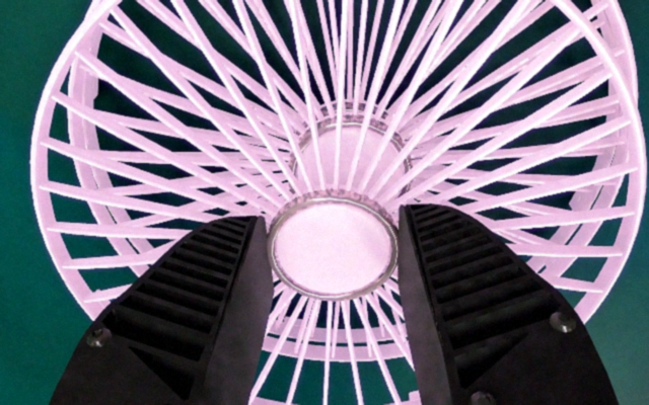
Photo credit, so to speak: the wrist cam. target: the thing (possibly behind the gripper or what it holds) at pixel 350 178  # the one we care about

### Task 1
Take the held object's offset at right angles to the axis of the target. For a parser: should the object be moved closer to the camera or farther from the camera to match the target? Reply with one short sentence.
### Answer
It should be moved closer to the camera.

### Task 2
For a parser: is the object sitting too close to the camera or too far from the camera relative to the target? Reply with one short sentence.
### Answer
It is too far from the camera.

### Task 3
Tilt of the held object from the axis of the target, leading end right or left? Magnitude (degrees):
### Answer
Right, 1°

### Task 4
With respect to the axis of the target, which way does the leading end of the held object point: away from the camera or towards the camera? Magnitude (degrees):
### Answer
Towards, 1°
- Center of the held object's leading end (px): (333, 222)
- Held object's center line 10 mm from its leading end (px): (333, 247)
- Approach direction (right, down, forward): [0.01, -0.53, 0.85]
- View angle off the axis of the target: 30°
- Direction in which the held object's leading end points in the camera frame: [0.03, -0.55, 0.83]
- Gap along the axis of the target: 5.5 mm
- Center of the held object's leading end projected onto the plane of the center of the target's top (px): (333, 210)
